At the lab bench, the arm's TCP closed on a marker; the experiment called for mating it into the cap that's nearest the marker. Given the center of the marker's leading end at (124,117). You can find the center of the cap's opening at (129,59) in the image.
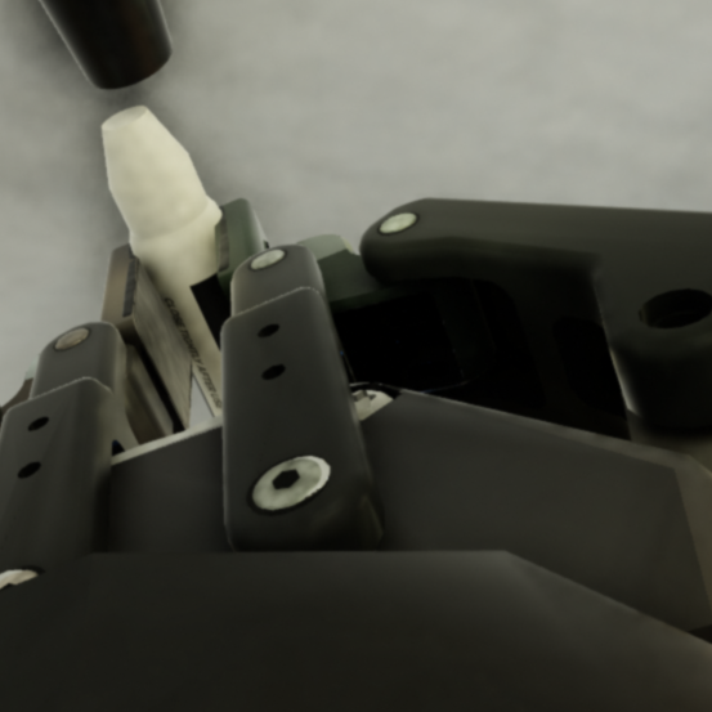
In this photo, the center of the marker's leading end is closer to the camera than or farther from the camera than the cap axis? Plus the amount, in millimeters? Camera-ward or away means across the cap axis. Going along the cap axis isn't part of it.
closer, 4.9 mm
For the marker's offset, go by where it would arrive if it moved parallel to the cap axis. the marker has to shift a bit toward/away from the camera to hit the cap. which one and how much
away, 4.9 mm
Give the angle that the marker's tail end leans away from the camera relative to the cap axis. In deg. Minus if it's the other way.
-13.5
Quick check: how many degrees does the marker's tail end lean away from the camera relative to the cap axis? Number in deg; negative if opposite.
-13.5
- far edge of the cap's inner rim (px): (120,41)
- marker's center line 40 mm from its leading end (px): (214,312)
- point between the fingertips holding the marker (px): (200,273)
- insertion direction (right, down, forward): [-0.31, -0.67, -0.67]
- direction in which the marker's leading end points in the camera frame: [-0.36, -0.80, -0.48]
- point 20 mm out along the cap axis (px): (171,155)
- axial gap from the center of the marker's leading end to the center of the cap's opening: 6.4 mm
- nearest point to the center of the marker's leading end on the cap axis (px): (143,92)
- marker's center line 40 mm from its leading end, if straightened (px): (203,284)
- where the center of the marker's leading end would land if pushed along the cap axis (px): (108,85)
